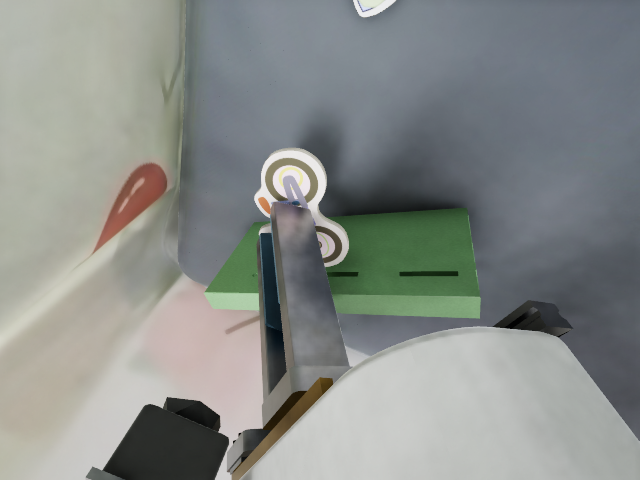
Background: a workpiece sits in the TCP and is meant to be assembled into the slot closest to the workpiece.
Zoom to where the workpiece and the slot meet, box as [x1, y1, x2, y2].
[210, 110, 430, 330]
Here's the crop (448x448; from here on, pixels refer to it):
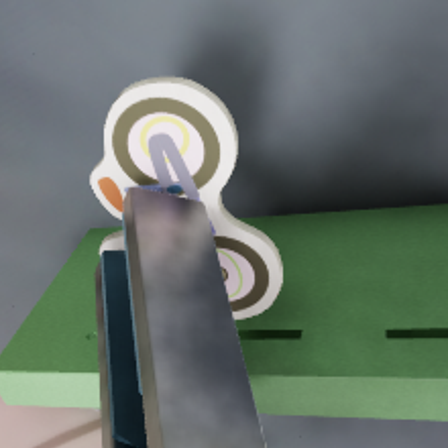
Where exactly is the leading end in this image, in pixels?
[239, 316]
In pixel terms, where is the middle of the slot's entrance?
[250, 334]
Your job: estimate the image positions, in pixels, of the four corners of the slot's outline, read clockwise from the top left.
[204, 330], [302, 329], [300, 339], [200, 339]
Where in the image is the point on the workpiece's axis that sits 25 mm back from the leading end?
[215, 243]
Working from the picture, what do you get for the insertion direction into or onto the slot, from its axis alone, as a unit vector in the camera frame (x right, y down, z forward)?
[0.24, 0.80, 0.56]
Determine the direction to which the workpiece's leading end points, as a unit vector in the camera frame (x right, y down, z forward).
[0.26, 0.79, 0.56]
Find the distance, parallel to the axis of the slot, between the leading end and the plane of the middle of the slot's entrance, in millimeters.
10.3 mm
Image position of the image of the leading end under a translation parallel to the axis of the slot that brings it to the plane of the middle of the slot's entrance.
[247, 343]
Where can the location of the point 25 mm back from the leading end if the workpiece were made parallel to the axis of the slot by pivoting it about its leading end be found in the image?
[217, 242]
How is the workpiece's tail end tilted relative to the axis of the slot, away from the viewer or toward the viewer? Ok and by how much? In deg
0.4 deg toward
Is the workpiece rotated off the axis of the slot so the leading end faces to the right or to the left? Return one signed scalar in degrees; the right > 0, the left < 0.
1.2
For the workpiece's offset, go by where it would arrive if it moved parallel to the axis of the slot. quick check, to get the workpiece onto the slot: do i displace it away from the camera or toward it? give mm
away from the camera, 3.2 mm
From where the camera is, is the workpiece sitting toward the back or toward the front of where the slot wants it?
front
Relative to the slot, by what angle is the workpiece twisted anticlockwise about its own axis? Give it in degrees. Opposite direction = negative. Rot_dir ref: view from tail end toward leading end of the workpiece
5.8
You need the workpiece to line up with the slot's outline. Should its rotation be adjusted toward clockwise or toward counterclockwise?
It should be adjusted toward clockwise.
